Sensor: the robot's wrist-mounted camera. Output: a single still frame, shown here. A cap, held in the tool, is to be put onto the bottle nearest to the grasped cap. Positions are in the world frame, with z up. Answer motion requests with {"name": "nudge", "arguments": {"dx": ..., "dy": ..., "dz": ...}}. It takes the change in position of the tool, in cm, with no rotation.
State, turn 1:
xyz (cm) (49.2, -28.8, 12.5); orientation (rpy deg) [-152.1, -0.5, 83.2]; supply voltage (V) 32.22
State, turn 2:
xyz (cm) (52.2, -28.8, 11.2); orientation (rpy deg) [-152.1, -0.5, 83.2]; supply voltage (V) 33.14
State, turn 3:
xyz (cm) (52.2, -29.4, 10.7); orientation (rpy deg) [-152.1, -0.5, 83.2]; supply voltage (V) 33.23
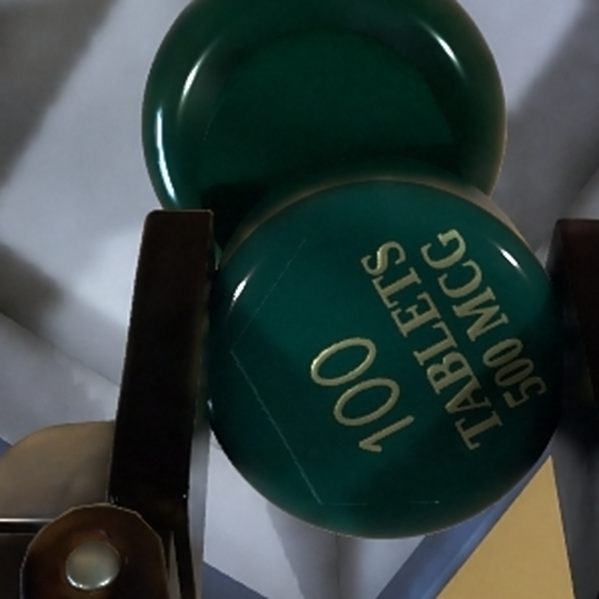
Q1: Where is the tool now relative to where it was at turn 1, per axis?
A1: (3.0, -0.6, -1.8)

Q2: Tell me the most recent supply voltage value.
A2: 33.23 V
